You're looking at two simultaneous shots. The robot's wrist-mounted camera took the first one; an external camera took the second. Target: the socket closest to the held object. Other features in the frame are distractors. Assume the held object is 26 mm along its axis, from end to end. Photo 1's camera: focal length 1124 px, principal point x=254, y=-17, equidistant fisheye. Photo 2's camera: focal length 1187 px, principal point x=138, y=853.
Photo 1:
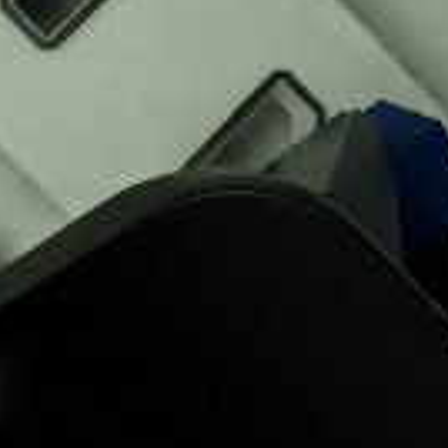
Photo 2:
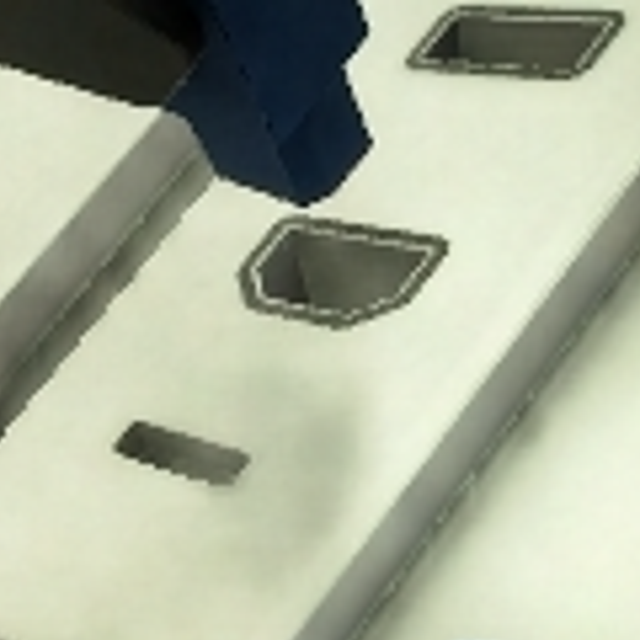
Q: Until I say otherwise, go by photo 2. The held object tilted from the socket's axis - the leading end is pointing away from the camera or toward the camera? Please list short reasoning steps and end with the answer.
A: Leading end at x=286, y=159
10 mm back along its center line: x=244, y=70
If it were straight, that would be at x=257, y=56
The difference has a component of 5.9 px toward the camera
At about 6.0 px/mm, that's 5.9 / 6.0 = 1.0 mm
Its tail end leans asin(1.0 / 10) = 6° that way, so its leading end points away from the camera
So: away

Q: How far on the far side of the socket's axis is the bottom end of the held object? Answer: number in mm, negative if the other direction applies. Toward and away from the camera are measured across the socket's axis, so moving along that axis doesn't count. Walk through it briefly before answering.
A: Photo 2: leading end at x=286, y=159, socket at x=330, y=271
Photo 1: leading end at x=307, y=170, socket at x=261, y=154
Let g be the gap along the axis, d the offset away from photo 2's camera, and s the offset to the right in photo 2
s ≈ -1.3 mm
In photo 2 it looks 10.9 mm out along the axis: 0.81 g + 0.59 d = 10.9
In photo 1 it looks 6.3 mm out along the axis: 0.24 g - 0.94 d - 0.23 s = 6.3
Solving: g = 15.3 mm, d = -2.5 mm
So: -2.5
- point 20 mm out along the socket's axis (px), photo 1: x=298, y=163
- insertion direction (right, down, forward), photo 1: [-0.22, 0.09, 0.97]
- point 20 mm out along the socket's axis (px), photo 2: x=282, y=92
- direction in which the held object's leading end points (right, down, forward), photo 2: [0.47, 0.32, 0.82]
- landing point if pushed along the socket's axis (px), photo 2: x=322, y=290
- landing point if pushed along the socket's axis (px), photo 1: x=278, y=163

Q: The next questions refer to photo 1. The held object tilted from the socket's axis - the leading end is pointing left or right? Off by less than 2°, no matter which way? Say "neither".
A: left
